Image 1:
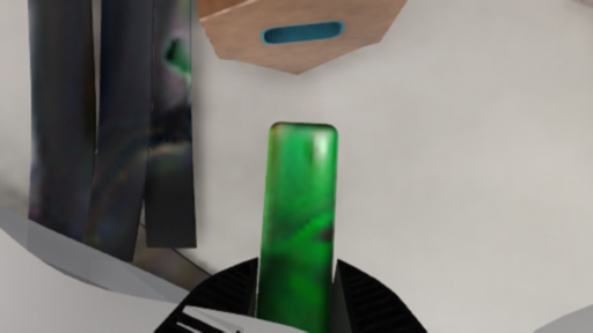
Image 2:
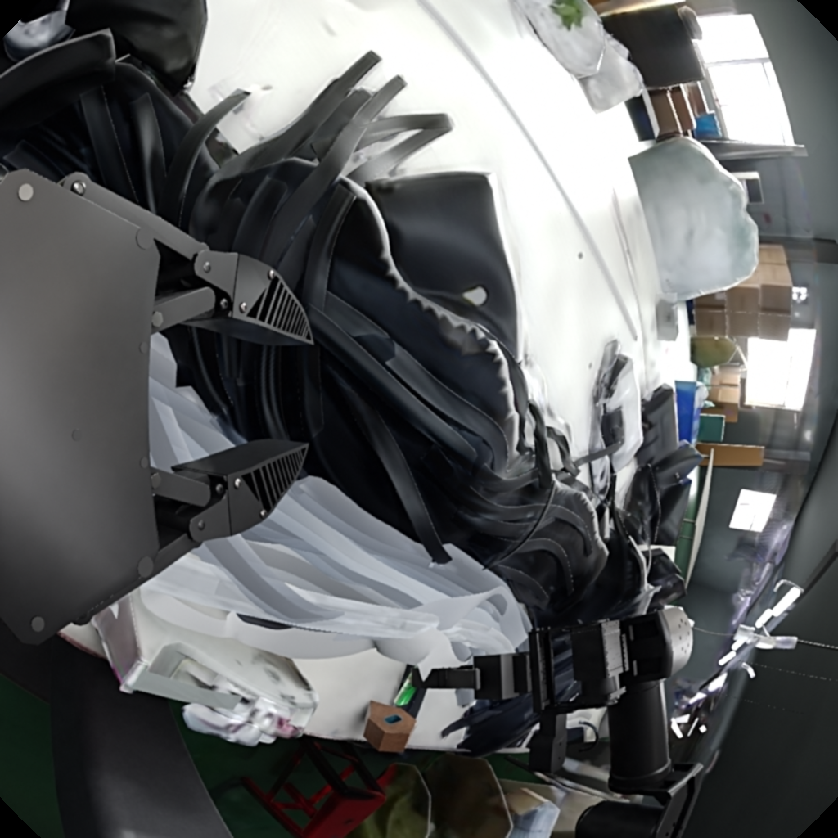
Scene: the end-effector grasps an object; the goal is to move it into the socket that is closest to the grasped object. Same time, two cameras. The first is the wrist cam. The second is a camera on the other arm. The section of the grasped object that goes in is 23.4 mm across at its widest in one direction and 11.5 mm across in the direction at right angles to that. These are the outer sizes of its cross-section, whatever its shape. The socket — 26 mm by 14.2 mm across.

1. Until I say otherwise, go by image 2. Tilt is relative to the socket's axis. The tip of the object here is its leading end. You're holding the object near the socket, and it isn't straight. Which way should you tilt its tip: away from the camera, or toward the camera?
away

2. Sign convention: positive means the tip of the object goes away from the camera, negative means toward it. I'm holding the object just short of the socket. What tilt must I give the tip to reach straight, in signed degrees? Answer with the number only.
5.7

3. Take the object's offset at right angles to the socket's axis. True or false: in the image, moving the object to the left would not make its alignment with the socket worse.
True

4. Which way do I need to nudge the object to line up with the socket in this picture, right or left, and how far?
Left, 2 mm

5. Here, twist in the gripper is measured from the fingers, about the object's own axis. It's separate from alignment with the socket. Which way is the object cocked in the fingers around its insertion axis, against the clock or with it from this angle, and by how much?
Against the clock, 7.0°

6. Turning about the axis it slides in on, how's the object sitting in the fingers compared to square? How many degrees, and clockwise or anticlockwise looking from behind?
7.0 degrees anticlockwise

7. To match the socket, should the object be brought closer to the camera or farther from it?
Closer

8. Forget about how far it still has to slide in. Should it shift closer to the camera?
Yes

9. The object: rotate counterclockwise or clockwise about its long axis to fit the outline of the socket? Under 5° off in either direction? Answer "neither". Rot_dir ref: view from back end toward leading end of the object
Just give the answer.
Clockwise

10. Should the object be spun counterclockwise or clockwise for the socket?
Clockwise

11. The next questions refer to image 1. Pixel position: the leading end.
(304,124)

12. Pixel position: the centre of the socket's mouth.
(302,33)

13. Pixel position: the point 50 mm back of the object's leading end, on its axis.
(293,278)

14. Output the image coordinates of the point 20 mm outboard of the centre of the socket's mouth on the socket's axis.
(309,91)

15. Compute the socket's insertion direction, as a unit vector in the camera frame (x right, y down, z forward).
[-0.12, -0.99, 0.05]

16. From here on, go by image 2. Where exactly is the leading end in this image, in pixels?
(399,703)

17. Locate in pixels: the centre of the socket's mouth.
(393,719)

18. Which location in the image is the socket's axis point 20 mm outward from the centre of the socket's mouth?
(396,709)

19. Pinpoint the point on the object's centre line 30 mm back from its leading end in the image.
(409,688)

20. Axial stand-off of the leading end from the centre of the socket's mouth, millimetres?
31 mm

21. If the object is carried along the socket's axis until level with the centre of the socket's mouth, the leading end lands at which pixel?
(394,718)

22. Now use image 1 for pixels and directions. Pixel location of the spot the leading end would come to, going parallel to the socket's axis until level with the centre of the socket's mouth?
(293,34)
